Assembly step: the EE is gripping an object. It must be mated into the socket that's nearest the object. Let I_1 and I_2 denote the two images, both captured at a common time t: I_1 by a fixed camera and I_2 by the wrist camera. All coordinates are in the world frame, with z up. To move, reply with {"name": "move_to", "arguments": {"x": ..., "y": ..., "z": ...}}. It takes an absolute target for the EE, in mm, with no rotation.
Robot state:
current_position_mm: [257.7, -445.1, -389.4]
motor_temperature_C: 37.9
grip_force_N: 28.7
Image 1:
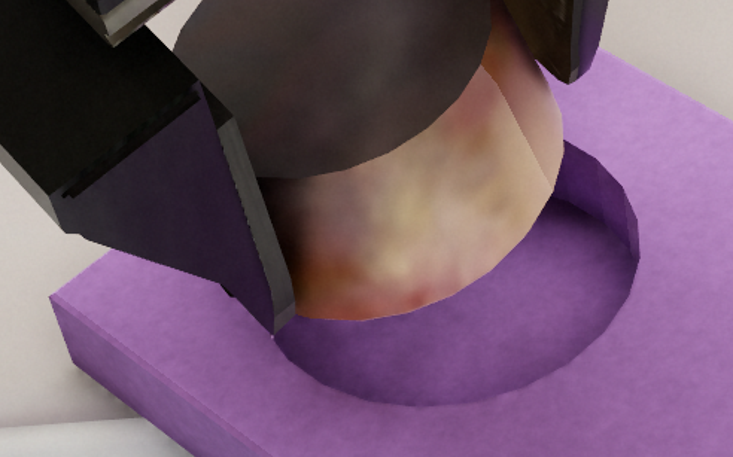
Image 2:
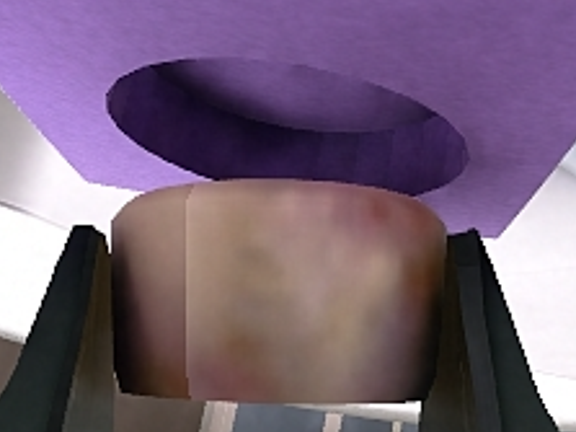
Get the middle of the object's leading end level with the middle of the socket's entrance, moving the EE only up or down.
{"name": "move_to", "arguments": {"x": 257.7, "y": -445.1, "z": -399.3}}

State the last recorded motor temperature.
37.9 C
